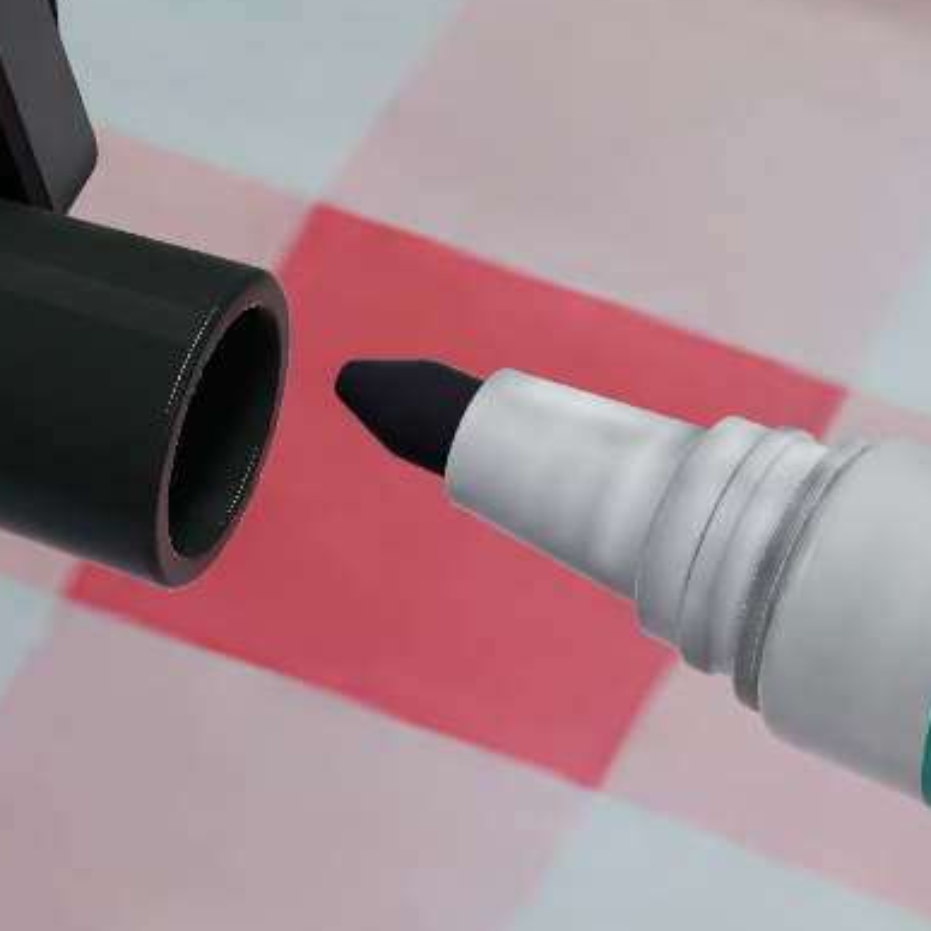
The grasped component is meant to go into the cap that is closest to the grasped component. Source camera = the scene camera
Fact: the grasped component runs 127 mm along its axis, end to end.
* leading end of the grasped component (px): (341, 376)
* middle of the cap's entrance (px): (223, 432)
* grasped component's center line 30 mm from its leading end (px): (894, 611)
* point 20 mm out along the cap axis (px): (600, 551)
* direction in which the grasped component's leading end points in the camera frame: [-0.87, -0.36, 0.34]
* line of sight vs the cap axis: 72°
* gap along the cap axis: 6 mm
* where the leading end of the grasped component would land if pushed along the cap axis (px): (237, 344)

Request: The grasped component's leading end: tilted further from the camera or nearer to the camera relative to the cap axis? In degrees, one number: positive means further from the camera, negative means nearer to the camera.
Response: 1

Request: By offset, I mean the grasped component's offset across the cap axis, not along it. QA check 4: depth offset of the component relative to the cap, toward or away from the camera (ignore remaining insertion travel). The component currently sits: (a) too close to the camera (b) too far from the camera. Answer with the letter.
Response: a
